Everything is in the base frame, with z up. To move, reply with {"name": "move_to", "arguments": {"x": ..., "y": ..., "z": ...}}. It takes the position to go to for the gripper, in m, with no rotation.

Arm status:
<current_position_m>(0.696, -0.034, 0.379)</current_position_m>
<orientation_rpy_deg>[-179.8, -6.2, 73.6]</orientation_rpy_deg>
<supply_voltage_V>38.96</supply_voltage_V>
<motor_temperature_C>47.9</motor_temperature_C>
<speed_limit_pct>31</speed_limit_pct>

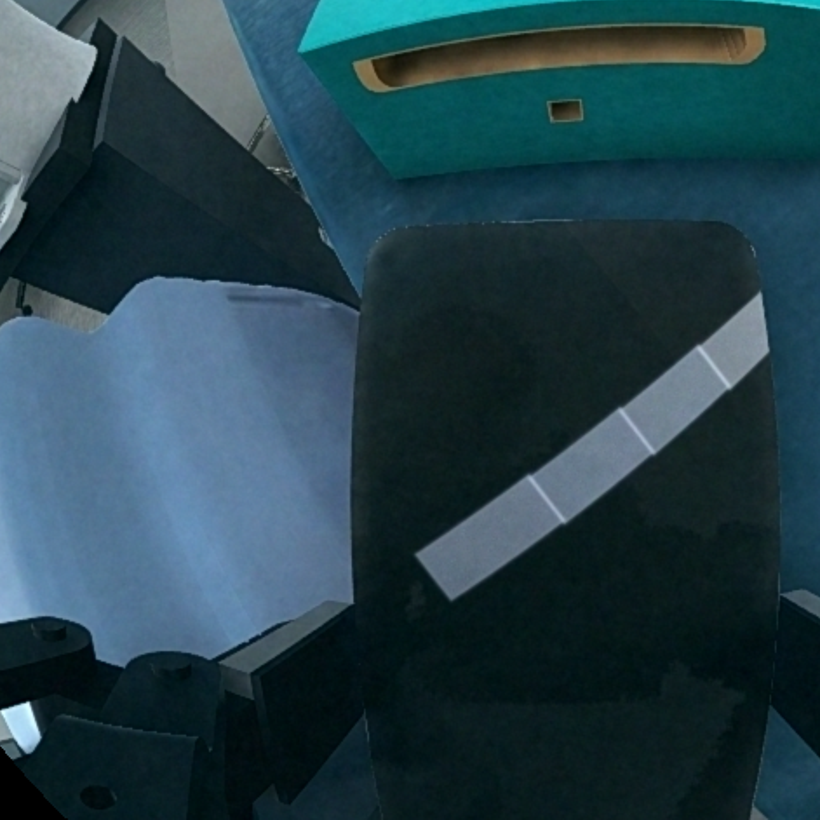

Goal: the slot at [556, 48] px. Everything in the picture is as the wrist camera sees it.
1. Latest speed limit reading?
31%
